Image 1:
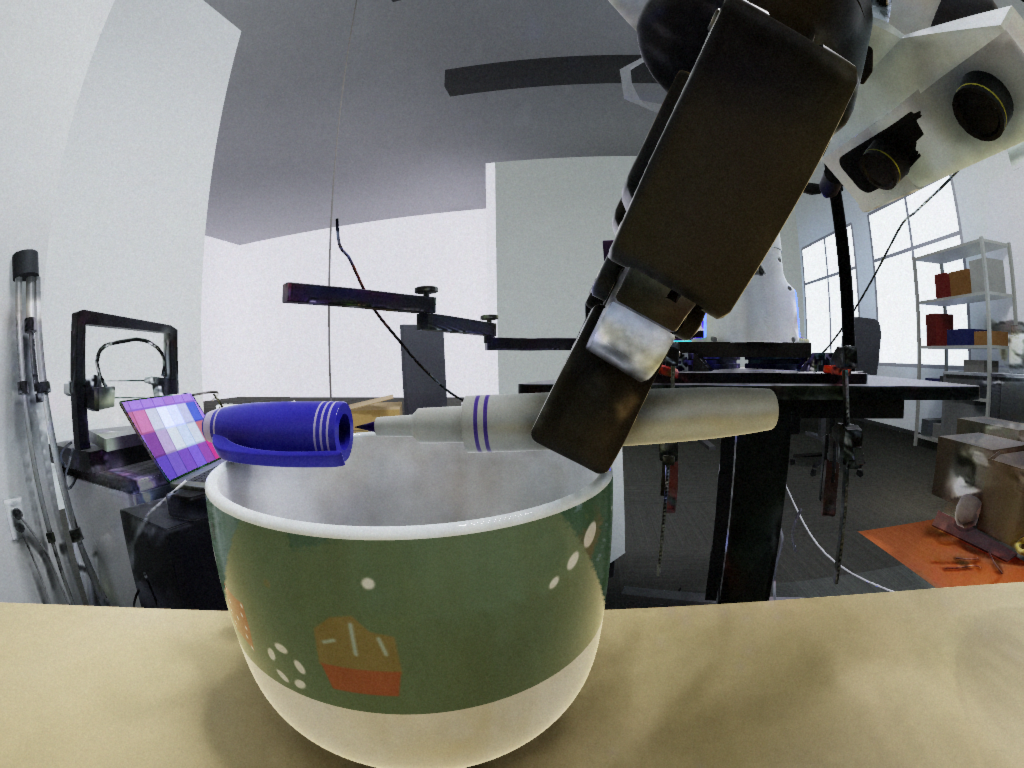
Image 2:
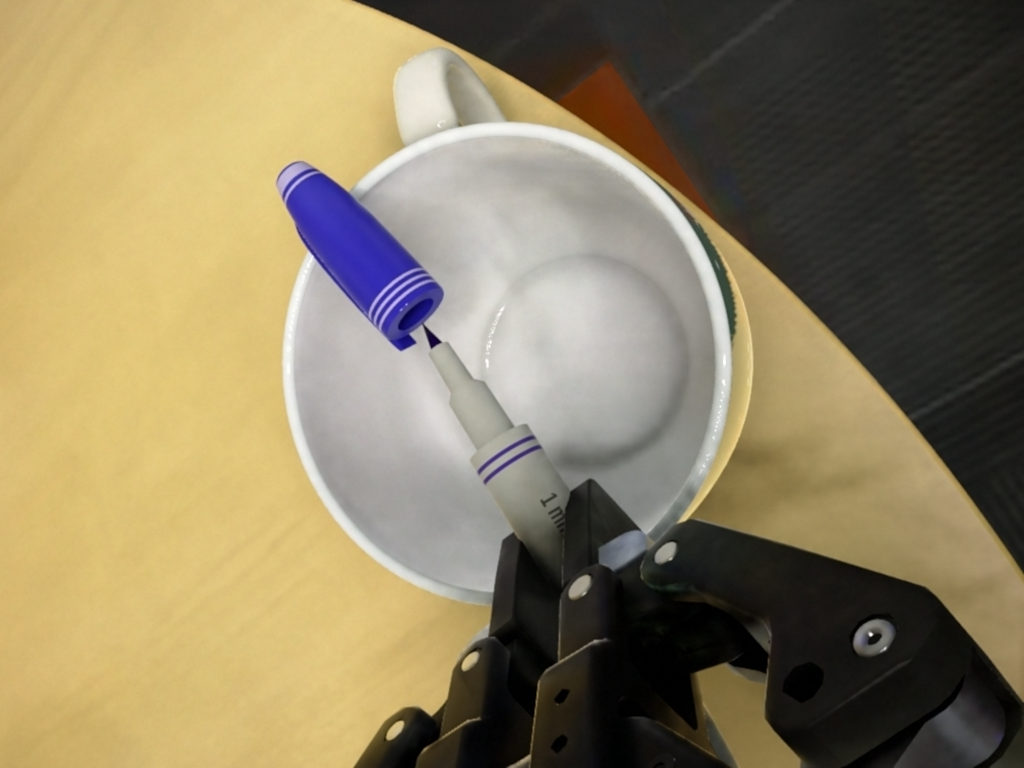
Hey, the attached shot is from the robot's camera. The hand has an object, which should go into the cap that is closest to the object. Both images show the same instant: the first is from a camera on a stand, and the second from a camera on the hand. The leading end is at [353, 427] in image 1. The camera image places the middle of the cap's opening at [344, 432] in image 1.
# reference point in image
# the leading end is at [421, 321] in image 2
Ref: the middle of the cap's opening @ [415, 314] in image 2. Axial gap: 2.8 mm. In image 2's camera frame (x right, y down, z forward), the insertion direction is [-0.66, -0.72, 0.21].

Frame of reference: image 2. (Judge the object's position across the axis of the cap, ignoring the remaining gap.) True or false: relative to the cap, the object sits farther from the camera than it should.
False
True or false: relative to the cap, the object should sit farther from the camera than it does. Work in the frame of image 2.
True
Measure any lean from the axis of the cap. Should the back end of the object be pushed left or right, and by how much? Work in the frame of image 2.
Right, 9°
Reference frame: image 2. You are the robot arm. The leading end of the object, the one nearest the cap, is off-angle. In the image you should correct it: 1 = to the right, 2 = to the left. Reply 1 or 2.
2
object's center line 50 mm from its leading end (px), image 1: [521, 422]
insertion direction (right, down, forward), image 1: [-1.00, -0.01, -0.03]
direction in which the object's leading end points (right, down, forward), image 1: [-0.99, 0.05, 0.11]
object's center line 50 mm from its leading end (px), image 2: [534, 497]
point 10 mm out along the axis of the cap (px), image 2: [442, 344]
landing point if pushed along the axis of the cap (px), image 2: [413, 313]
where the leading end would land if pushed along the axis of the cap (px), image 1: [344, 426]
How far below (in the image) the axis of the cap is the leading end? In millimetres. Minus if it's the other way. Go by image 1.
-1.5
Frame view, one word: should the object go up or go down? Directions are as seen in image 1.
down
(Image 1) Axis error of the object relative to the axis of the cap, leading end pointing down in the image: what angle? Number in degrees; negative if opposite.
2
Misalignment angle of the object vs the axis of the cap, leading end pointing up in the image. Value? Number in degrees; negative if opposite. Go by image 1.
-2
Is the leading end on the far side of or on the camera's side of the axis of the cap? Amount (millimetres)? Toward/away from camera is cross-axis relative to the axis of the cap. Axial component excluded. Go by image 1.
far side, 0.1 mm
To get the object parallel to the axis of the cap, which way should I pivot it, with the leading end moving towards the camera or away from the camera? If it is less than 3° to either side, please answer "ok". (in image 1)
towards
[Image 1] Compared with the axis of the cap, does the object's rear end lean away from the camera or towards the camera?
towards
